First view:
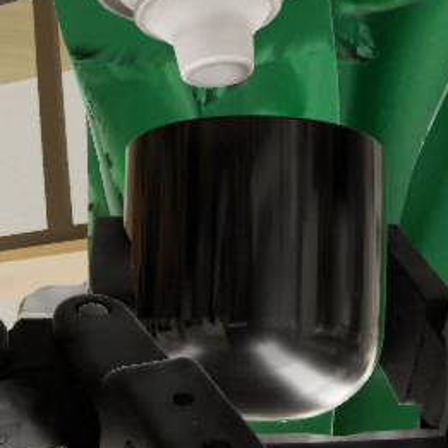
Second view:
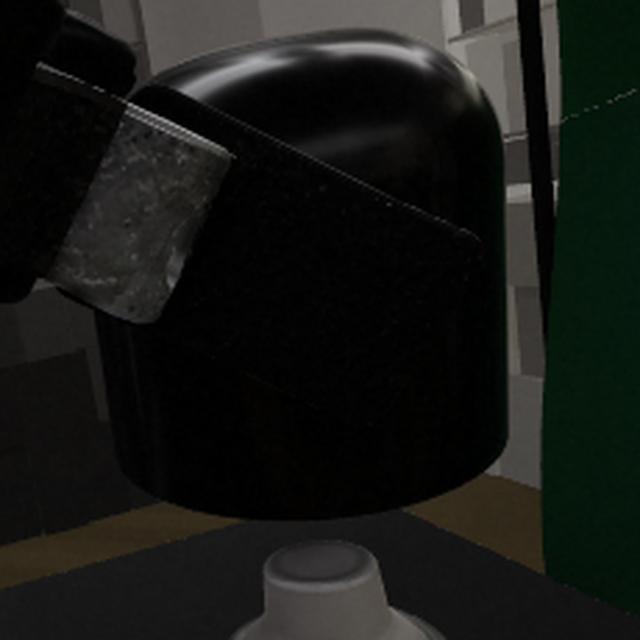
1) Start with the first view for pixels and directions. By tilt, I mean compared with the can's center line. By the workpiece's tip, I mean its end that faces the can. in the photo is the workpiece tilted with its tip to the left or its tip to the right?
right
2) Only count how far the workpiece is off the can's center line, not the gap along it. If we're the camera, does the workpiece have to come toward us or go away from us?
toward us
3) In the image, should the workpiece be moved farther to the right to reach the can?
No
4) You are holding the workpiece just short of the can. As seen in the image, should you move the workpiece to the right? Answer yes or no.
No
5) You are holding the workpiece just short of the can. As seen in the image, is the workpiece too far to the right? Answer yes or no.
Yes
